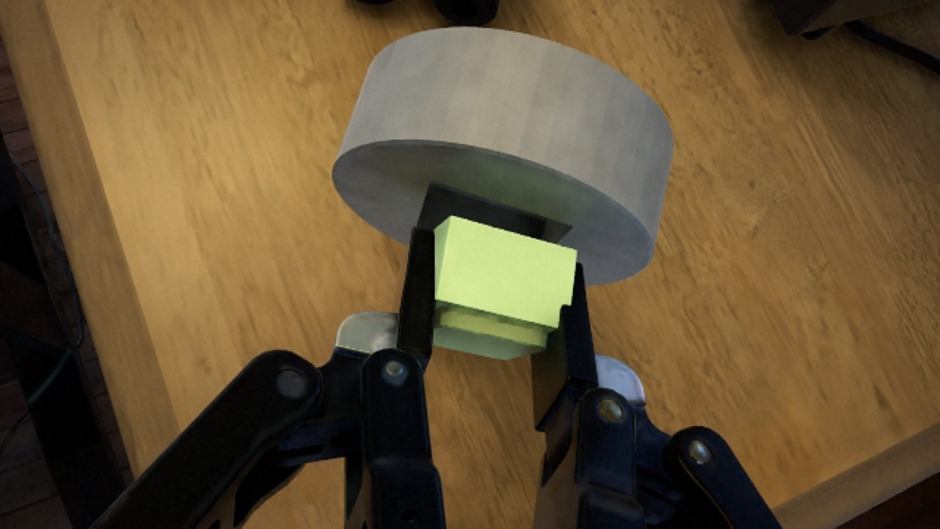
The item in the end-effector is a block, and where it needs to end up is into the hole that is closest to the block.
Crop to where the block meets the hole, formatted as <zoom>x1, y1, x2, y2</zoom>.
<zoom>370, 90, 700, 420</zoom>
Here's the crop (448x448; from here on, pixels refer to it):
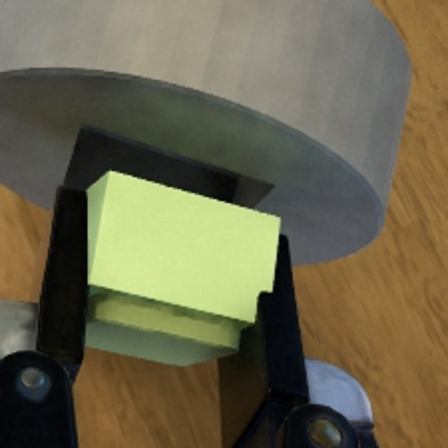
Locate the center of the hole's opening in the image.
(160, 186)
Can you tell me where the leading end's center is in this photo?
(162, 216)
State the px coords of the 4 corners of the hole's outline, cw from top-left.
(82, 123), (276, 185), (223, 237), (61, 186)
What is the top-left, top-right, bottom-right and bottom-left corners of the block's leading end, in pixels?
(55, 215), (109, 169), (282, 217), (204, 254)
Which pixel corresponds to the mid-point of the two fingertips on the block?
(158, 244)
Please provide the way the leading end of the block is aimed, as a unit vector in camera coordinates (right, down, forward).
[0.15, -0.95, 0.28]
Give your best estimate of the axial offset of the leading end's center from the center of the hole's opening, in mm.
10.8 mm
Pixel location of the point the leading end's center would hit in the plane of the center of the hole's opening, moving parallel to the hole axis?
(176, 163)
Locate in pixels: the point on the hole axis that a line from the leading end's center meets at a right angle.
(146, 236)
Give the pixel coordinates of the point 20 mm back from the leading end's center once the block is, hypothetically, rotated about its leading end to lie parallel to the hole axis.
(134, 320)
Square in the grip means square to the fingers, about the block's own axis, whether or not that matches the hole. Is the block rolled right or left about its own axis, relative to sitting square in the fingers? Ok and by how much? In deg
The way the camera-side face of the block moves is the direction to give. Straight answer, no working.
Right, 8°
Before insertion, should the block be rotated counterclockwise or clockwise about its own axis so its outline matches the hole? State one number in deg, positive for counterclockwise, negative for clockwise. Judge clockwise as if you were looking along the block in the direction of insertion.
+11
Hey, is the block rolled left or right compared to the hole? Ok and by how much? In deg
Right, 11°
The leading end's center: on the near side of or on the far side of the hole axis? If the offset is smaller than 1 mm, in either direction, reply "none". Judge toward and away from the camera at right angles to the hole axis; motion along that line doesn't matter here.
Near side
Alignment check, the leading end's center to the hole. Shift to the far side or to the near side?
Far side
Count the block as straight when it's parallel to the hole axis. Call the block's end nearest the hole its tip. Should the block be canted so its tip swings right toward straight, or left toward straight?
Right
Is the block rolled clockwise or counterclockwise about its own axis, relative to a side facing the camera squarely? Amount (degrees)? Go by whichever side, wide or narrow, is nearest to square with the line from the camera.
Clockwise, 20°
